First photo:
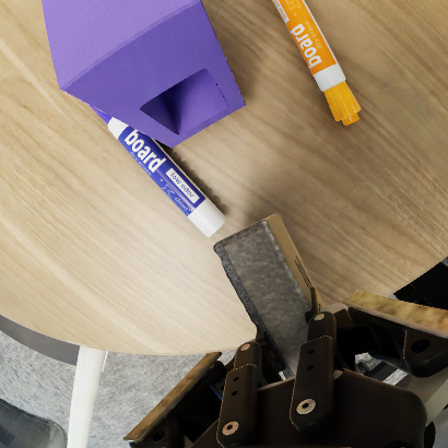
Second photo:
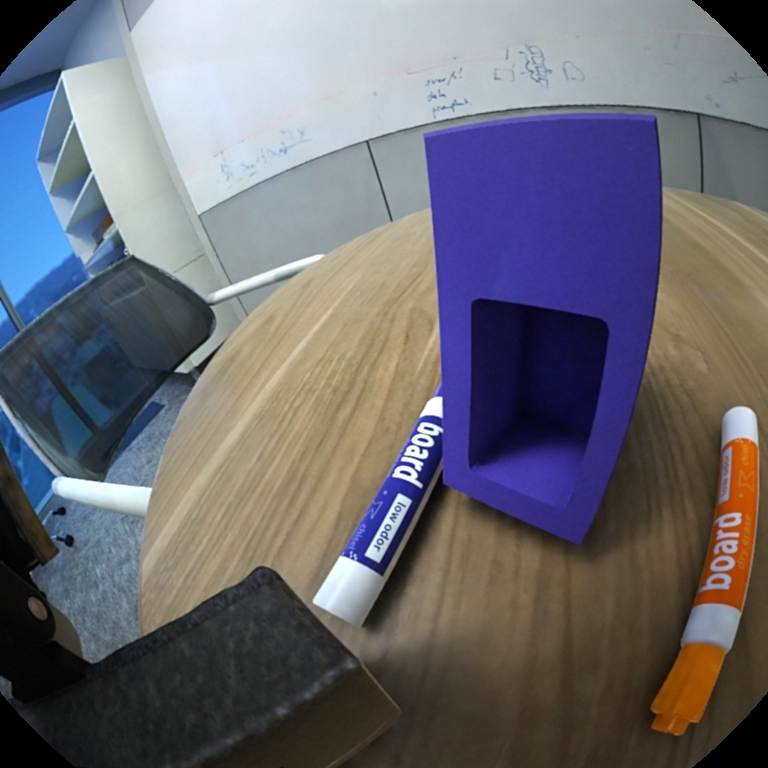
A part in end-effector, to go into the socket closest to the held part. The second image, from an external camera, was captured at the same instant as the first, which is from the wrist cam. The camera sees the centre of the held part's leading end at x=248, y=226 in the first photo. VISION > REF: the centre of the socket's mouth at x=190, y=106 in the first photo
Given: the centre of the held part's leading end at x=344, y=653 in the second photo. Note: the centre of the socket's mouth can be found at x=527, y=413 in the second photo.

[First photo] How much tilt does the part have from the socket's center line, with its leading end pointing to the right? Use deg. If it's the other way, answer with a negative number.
3
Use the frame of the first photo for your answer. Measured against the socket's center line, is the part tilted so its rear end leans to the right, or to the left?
left
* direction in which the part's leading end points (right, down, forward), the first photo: [-0.44, -0.90, 0.03]
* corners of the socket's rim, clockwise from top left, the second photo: x=469, y=296, x=612, y=320, x=566, y=511, x=467, y=470
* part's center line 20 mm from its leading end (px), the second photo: x=276, y=702
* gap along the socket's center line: 61.4 mm
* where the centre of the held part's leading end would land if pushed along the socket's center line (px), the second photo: x=492, y=499
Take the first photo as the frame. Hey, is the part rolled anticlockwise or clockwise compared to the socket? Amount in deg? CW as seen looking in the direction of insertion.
5° anticlockwise
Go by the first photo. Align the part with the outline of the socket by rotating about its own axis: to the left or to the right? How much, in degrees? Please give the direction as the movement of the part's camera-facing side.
5° right
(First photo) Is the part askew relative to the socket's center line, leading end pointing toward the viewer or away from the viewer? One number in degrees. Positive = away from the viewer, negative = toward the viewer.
-1
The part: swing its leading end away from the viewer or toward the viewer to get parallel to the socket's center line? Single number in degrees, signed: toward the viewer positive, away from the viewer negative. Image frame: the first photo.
-1
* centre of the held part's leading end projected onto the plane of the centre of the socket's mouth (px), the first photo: x=197, y=130
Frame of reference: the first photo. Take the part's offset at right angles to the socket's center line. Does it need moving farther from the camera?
No.
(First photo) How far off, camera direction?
34.6 mm too far from the camera.
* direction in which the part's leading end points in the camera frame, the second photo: [0.71, -0.40, 0.58]
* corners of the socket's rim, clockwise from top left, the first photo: x=137, y=108, x=206, y=66, x=230, y=106, x=178, y=136
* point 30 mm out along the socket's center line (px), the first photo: x=217, y=161
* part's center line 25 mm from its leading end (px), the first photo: x=268, y=267
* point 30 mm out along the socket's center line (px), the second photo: x=461, y=490
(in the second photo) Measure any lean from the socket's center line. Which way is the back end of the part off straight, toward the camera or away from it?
Away from the camera, by 2°.
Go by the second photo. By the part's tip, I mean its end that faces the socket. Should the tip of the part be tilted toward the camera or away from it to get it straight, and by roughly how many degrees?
Away from the camera, 2°
